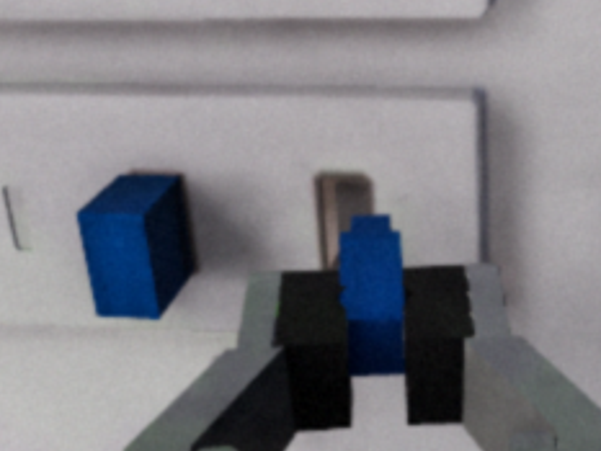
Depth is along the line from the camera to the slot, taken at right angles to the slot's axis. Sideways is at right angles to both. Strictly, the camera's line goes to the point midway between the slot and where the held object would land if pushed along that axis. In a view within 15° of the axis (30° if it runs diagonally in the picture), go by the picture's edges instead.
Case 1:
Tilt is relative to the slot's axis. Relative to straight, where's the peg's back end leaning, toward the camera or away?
It's leaning toward the camera.
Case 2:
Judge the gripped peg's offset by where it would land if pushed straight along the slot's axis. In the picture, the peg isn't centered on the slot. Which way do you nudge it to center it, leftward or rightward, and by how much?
Leftward, 7.0 mm
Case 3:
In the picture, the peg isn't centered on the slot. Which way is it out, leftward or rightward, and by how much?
Rightward, 7.0 mm
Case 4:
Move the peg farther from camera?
Yes
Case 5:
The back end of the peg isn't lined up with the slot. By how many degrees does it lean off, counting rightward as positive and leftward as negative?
+9°
